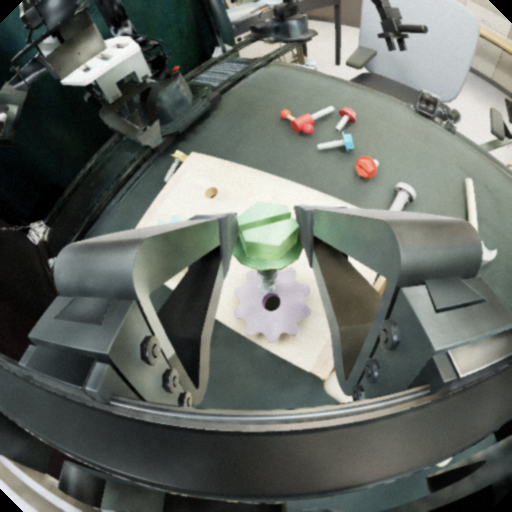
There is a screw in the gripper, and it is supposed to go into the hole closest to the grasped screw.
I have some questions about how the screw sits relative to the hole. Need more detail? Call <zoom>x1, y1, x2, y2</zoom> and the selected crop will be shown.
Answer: <zoom>210, 250, 310, 350</zoom>
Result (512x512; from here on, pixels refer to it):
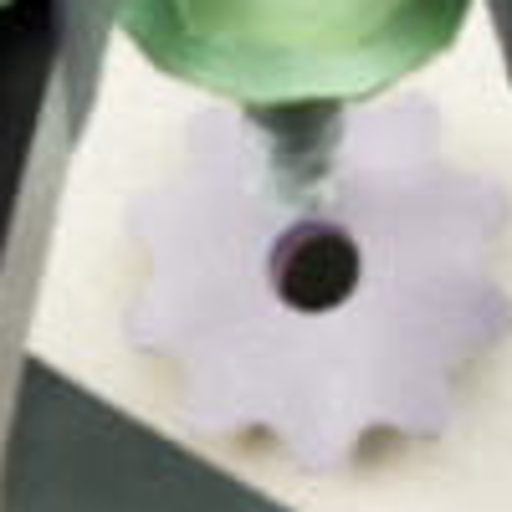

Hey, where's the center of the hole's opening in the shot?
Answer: [313, 266]

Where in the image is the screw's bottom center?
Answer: [288, 183]

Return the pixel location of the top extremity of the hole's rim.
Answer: [312, 220]

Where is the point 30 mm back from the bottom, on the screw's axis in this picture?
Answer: [287, 44]

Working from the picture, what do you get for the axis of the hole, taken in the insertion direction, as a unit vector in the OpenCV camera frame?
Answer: [0.19, 0.34, 0.92]

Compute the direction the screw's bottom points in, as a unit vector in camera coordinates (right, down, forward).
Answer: [0.04, 0.58, 0.82]

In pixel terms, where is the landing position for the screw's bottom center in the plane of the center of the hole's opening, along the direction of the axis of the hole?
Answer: [298, 199]

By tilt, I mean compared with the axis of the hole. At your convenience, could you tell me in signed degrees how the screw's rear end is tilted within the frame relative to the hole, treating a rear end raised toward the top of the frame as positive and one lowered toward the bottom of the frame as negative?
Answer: +15°

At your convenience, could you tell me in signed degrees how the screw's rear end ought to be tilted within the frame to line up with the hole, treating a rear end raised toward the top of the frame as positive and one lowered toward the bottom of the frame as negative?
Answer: -15°

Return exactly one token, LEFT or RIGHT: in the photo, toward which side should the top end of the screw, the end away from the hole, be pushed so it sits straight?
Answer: LEFT

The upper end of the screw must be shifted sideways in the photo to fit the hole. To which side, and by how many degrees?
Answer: Left, 8°

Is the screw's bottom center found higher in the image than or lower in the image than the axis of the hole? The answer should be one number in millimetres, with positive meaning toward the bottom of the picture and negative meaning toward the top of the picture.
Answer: -8.9
